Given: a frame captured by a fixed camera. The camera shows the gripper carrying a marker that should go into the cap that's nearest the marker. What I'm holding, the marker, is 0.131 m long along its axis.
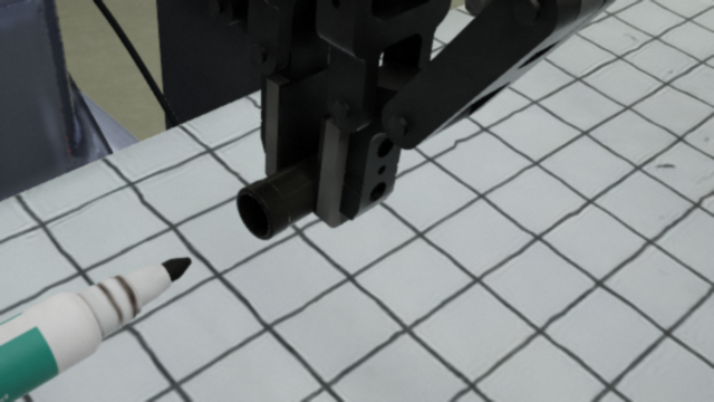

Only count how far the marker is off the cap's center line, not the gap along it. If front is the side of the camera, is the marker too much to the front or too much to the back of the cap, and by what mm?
Too much to the front, 6.9 mm.
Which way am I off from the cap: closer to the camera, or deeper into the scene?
Closer to the camera.
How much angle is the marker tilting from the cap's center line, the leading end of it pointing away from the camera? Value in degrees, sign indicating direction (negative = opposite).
0
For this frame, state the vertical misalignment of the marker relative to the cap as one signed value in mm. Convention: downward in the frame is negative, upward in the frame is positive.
-2.3 mm
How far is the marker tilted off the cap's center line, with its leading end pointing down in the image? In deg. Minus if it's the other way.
0
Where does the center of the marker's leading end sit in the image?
(190, 259)
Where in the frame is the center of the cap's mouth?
(253, 215)
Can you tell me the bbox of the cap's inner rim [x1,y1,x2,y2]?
[238, 194, 268, 236]
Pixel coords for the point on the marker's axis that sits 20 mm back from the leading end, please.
(120, 298)
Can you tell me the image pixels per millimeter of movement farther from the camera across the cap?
1.7
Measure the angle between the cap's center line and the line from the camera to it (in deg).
62
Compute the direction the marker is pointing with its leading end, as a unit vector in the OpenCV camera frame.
[0.70, -0.42, 0.58]
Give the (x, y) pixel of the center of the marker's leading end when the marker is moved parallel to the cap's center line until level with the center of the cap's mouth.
(268, 216)
